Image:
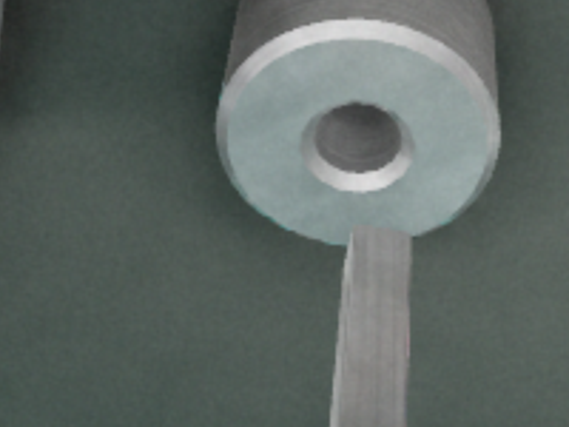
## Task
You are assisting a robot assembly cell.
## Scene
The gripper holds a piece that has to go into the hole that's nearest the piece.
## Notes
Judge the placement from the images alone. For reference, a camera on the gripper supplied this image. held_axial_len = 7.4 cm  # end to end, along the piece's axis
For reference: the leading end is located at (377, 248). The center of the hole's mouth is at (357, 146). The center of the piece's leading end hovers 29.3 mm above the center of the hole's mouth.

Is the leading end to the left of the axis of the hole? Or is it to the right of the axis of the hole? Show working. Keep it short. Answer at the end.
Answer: Leading end at (377, 248), hole at (357, 146)
Gap along the axis ≈ 29.3 mm
Pushed straight in, it lands at (383, 119)
Its miss has a component of 24.7 px right
Scale that way ≈ 6.55 px/mm
Offset = 24.7 / 6.55 = 3.8 mm
Answer: Right

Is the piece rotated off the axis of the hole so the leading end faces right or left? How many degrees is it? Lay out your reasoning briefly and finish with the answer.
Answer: Leading end at (377, 248)
30 mm back along its center line: (368, 403)
If it were straight, that would be at (370, 416)
The difference has a component of 2.4 px left
At about 8.42 px/mm, that's 2.4 / 8.42 = 0.3 mm
Its rear end leans asin(0.3 / 30) = 1° that way, so its leading end points right
Answer: 1° right

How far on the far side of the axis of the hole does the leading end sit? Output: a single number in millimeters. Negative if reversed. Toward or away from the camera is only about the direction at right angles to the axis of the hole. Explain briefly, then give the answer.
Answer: Leading end at (377, 248), hole at (357, 146)
Gap along the axis ≈ 29.3 mm
Pushed straight in, it lands at (383, 119)
Its miss has a component of 28.5 px to the near side
Scale that way ≈ 5.23 px/mm
Offset = 28.5 / 5.23 = 5.4 mm
Answer: -5.4

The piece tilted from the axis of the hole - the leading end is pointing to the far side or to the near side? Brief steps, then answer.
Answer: If it were straight, the piece would be seen about 41° from end-on
It's seen about 38° from end-on
Its rear end leans 41 - 38 = 3° to the near side, so its leading end points to the far side
Answer: Far side
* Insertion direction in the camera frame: [0.01, -0.58, 0.82]
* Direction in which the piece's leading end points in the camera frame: [0.02, -0.52, 0.85]
